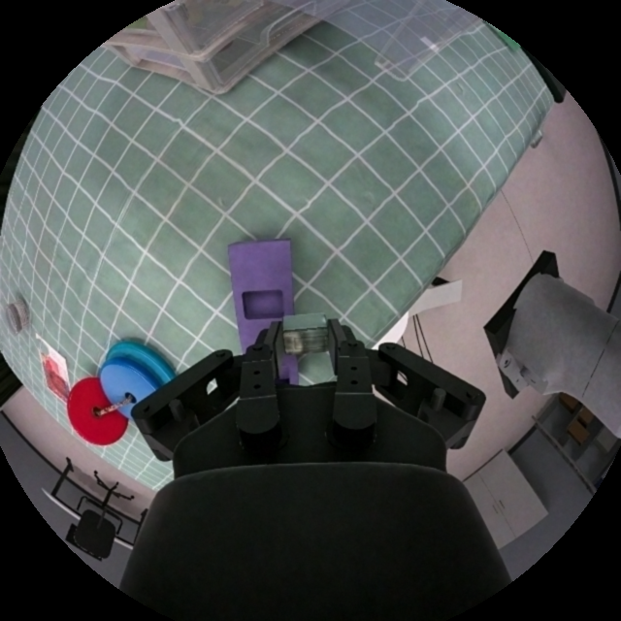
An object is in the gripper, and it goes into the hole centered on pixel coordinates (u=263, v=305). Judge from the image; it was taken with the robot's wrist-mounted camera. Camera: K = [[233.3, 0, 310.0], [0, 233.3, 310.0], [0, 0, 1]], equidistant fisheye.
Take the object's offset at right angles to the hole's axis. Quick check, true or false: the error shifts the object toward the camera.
False
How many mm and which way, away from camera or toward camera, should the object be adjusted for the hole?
6.6 mm toward the camera.
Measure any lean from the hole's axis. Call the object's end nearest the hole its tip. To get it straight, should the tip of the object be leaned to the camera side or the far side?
Lean it 11° to the far side.
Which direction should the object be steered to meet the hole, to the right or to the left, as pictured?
It should be steered to the left.
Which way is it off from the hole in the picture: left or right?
Right
